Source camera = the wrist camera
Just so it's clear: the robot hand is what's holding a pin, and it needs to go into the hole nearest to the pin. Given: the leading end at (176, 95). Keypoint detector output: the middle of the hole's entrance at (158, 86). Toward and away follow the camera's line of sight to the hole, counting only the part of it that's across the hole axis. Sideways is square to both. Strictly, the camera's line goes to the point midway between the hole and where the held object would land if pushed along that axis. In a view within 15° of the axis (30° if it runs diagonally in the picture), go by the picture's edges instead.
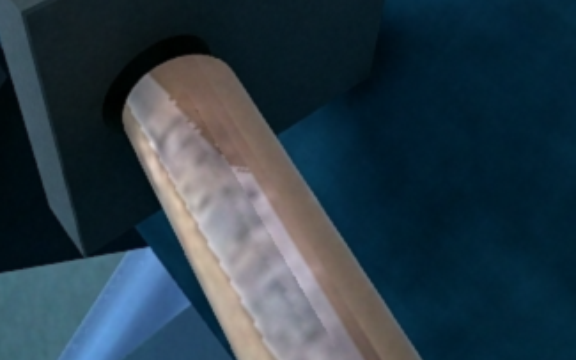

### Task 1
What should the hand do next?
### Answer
Swing the pin's back end 9° to the right and 9° away from the viewer, pivoting on its leading end. Shift the pin 2 mm to the left and 2 mm toward the viewer. Then slide it straight in.
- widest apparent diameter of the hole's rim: 130 px
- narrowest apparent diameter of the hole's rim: 70 px
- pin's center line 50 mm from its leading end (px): (287, 291)
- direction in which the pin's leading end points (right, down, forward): [-0.43, -0.61, 0.67]
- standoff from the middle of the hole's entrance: 3 mm
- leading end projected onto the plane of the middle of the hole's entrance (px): (166, 84)
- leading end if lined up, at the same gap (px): (167, 96)
